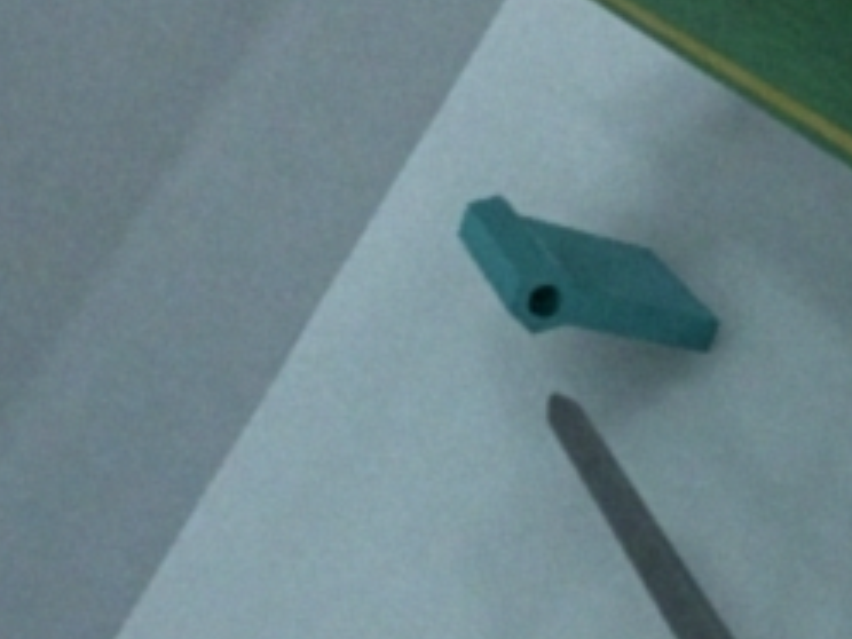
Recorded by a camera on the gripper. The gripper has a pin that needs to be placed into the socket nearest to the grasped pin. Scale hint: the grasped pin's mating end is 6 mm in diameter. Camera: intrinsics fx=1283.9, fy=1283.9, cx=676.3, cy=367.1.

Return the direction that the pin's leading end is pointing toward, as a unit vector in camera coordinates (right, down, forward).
[-0.34, -0.39, 0.85]
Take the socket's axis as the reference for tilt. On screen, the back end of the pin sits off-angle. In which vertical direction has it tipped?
Up
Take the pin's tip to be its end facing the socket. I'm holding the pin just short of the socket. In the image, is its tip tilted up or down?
Down
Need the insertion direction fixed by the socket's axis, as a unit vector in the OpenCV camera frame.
[-0.38, -0.44, 0.81]
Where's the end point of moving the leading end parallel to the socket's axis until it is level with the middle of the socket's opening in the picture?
(500, 314)
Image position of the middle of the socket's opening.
(545, 301)
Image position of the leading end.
(554, 398)
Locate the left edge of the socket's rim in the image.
(527, 304)
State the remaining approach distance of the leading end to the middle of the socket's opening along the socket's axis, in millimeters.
33.9 mm
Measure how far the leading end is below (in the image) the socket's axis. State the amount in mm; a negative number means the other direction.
1.1
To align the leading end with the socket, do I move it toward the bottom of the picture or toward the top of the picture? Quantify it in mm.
up, 1.1 mm
